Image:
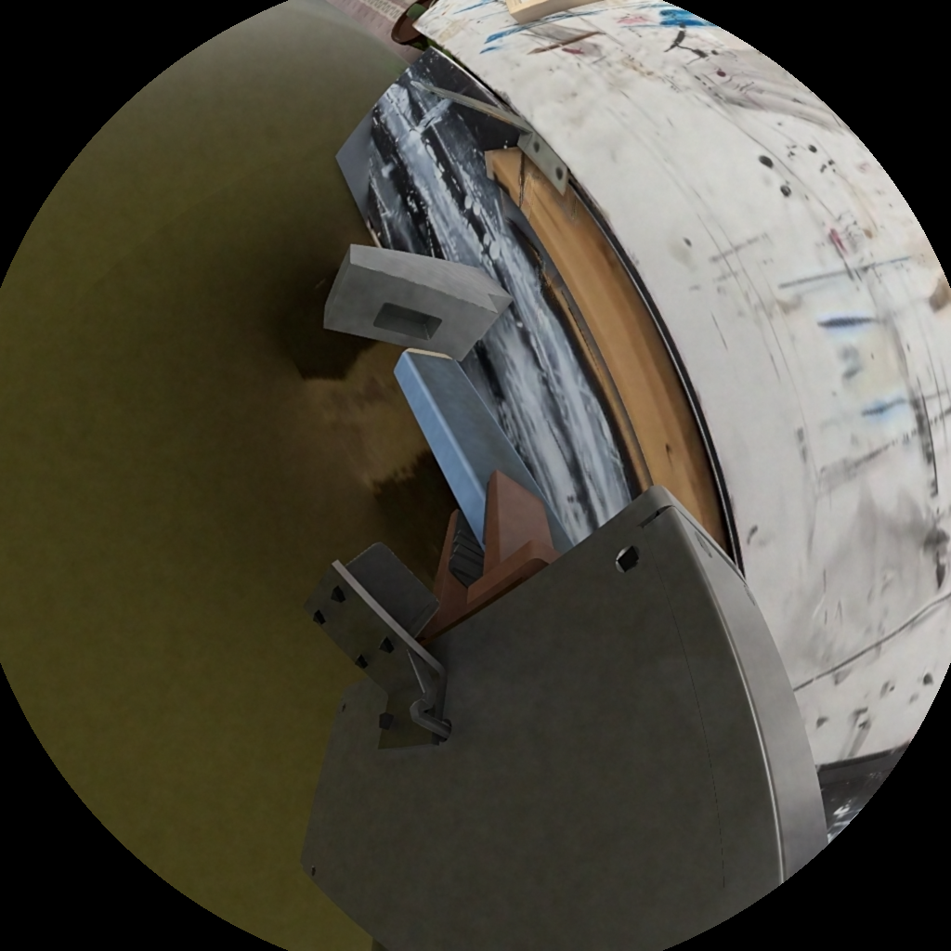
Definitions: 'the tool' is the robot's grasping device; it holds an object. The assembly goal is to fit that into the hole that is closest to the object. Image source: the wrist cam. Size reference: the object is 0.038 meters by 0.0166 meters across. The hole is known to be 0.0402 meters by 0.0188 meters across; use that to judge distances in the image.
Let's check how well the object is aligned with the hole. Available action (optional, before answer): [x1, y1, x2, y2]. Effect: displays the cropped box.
[260, 220, 560, 520]
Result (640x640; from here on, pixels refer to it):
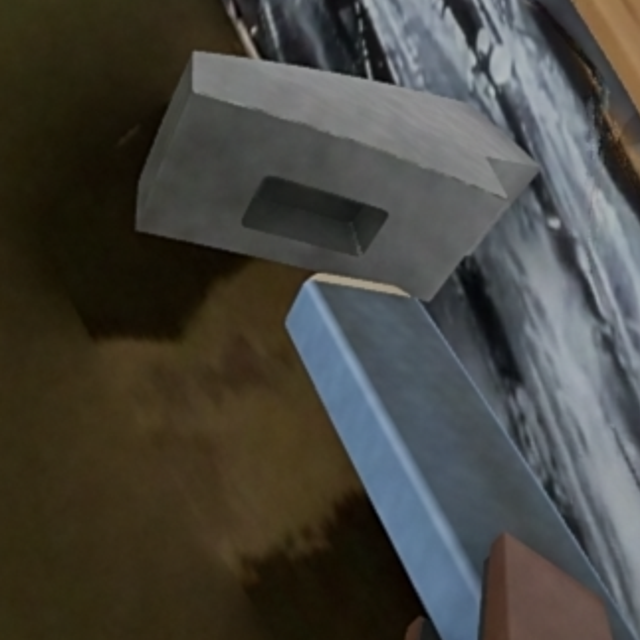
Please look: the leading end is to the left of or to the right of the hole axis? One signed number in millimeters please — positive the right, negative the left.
3.1
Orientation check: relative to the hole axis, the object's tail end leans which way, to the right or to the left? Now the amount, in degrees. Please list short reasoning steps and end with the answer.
Leading end at (347, 301)
50 mm back along its center line: (419, 424)
If it were straight, that would be at (382, 438)
The difference has a component of 38.7 px to the right
At about 4.09 px/mm, that's 38.7 / 4.09 = 9.5 mm
Its tail end leans asin(9.5 / 50) = 11° that way, so its leading end points to the left
So: 11° right
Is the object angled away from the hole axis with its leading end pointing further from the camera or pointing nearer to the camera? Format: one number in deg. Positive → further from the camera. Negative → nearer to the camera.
1
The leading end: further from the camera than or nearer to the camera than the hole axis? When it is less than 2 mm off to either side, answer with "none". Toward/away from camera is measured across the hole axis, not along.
Further
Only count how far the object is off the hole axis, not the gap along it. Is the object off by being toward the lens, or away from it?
Away from the lens, 16.8 mm.
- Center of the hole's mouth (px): (315, 217)
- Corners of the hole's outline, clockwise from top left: (264, 173), (391, 212), (361, 258), (238, 225)
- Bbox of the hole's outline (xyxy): [238, 173, 391, 258]
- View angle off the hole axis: 37°
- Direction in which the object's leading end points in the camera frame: [-0.44, -0.79, 0.43]
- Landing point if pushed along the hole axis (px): (336, 257)
